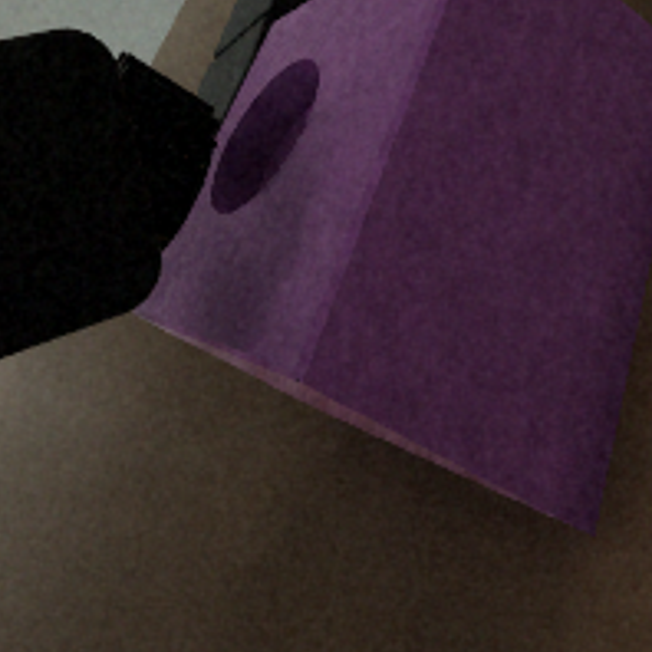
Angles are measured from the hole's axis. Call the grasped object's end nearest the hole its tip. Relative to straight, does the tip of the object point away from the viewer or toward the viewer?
away
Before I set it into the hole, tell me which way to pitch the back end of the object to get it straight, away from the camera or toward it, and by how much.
Away from the camera by 4.9°
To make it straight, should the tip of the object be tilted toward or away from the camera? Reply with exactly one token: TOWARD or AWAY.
TOWARD
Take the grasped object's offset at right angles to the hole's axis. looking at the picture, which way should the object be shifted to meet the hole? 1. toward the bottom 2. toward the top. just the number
2
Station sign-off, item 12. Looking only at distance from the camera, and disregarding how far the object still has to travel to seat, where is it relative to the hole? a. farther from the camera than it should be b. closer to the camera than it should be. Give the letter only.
b
